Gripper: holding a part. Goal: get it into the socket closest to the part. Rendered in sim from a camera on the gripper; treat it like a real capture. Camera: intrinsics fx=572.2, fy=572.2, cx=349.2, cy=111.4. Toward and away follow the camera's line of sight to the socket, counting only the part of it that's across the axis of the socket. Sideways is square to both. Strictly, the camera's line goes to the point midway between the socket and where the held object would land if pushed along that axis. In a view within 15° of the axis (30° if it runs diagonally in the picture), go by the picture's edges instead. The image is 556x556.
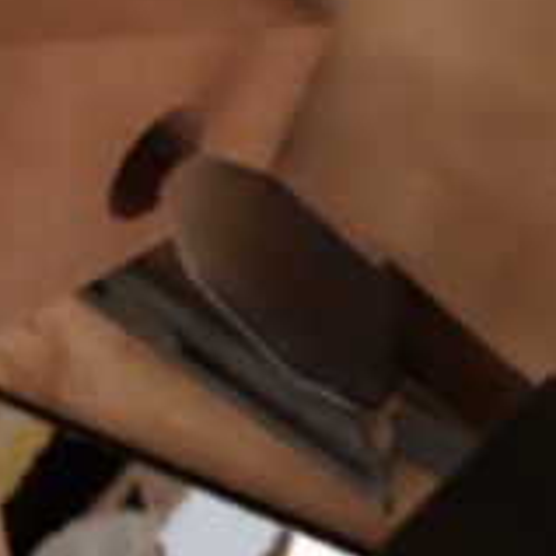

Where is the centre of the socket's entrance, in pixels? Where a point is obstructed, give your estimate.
x=161, y=163

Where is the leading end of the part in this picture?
x=183, y=176

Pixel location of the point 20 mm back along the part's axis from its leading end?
x=281, y=267

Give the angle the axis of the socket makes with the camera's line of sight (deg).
64

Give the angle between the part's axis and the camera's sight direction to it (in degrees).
66

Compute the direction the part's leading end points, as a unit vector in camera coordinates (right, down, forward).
[-0.76, -0.59, 0.27]

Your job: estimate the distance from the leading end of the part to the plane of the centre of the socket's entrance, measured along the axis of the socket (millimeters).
3

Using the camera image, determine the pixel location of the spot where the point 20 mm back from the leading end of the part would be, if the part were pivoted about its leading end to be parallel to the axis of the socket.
x=294, y=250

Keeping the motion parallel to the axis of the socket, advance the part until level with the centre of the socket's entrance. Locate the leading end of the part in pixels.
x=166, y=164

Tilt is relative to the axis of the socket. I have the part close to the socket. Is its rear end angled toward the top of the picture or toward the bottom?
Bottom

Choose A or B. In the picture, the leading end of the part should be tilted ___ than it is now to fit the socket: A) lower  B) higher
A

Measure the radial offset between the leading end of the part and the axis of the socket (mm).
2
